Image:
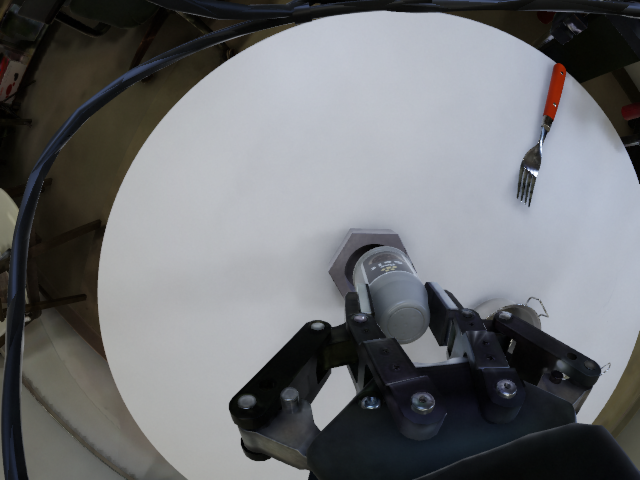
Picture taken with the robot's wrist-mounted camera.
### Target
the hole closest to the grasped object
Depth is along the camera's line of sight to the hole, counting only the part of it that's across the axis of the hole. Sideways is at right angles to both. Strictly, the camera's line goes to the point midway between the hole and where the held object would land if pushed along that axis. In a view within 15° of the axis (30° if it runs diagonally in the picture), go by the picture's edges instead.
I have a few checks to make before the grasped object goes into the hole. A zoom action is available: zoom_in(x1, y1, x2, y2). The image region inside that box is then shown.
zoom_in(260, 170, 450, 360)
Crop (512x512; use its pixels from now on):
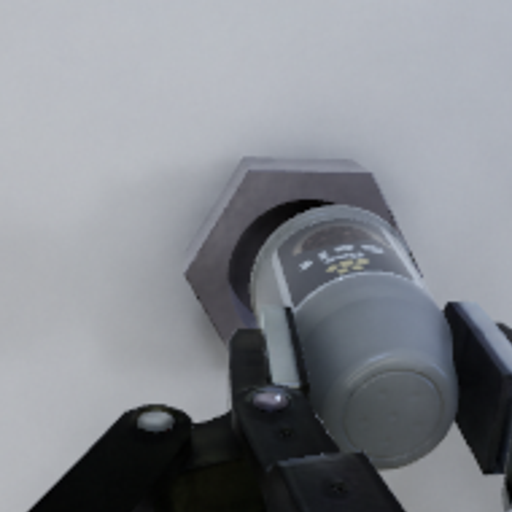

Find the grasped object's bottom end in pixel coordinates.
(331, 284)

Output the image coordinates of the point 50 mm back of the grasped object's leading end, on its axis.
(369, 366)

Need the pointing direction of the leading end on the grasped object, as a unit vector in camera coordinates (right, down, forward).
[0.04, -0.23, 0.97]

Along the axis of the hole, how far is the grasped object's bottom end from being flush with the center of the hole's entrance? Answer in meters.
Hard to tell from this far: about 0.025 to 0.051 m. A closer look would help.

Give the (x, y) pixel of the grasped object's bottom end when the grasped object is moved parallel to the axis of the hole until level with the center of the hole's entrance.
(314, 253)

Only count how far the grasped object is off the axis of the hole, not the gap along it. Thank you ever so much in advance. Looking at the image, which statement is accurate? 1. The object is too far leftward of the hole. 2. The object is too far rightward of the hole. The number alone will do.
2

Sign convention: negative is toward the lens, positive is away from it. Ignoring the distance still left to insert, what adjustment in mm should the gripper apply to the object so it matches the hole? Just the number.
5

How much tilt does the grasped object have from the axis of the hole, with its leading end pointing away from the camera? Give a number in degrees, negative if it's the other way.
-4

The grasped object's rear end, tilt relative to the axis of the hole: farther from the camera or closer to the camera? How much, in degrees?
farther, 4 degrees
